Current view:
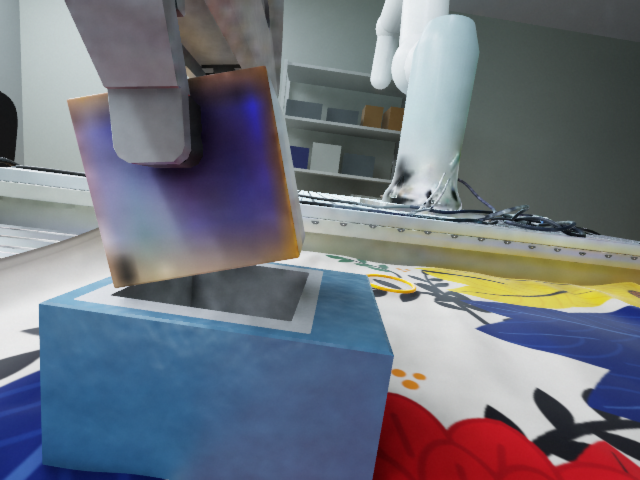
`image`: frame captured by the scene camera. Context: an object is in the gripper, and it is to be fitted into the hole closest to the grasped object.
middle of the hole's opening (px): (231, 281)
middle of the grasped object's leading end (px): (231, 257)
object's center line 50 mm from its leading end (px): (205, 130)
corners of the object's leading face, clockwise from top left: (113, 289), (188, 256), (305, 236), (299, 257)
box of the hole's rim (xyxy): [109, 256, 309, 321]
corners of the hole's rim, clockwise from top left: (109, 295), (193, 256), (309, 272), (291, 321)
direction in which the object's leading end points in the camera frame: [0.16, 0.98, 0.12]
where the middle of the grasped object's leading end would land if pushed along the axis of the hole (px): (229, 282)
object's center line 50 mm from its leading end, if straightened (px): (241, 128)

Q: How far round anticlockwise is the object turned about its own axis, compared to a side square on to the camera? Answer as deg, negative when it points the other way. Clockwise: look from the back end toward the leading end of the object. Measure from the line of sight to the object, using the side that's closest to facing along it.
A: -16

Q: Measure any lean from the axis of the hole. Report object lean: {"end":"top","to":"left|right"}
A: {"end":"top","to":"left"}

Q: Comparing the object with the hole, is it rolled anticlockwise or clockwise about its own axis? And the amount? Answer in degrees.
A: anticlockwise, 4°

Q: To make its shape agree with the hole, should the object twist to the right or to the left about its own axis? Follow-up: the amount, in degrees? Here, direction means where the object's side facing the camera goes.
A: left, 4°

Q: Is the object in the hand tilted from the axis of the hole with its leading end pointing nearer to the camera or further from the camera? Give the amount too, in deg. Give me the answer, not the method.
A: nearer, 7°
